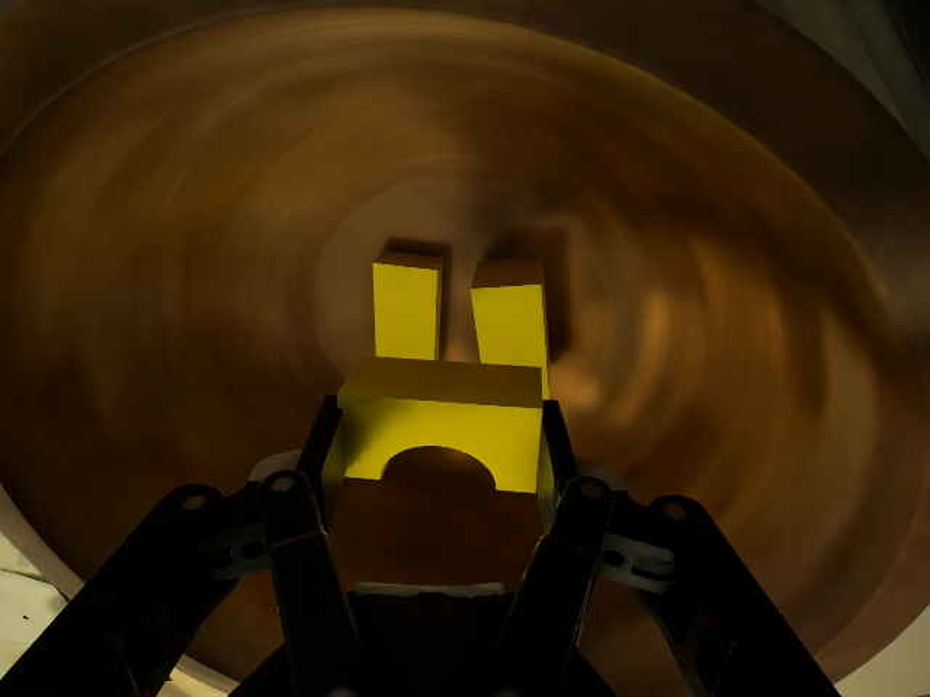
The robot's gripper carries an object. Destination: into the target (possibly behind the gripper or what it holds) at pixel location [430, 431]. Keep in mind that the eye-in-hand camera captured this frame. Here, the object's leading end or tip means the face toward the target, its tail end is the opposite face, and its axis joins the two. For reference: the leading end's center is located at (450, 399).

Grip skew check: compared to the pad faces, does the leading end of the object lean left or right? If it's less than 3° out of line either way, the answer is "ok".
Right
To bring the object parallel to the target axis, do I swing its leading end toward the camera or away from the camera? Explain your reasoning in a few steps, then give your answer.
If it were straight, the object would be seen about 39° from end-on
It's seen about 29° from end-on
Its tail end leans 39 - 29 = 10° toward the camera, so its leading end points away from the camera
Answer: Toward
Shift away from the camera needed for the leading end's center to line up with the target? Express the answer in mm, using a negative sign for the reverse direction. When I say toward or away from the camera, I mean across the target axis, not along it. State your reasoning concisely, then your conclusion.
Leading end at (450, 399), target at (430, 431)
Gap along the axis ≈ 3.9 mm
Pushed straight in, it lands at (452, 392)
Its miss has a component of 43.0 px toward the camera
Scale that way ≈ 2.12 px/mm
Offset = 43.0 / 2.12 = 20.3 mm
Answer: 20.3
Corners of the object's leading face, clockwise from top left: (364, 355), (541, 366), (535, 442), (368, 429)
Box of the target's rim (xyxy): [91, 40, 811, 628]
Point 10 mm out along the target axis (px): (425, 449)
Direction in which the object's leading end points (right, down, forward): [0.11, -0.38, 0.92]
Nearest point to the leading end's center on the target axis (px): (428, 438)
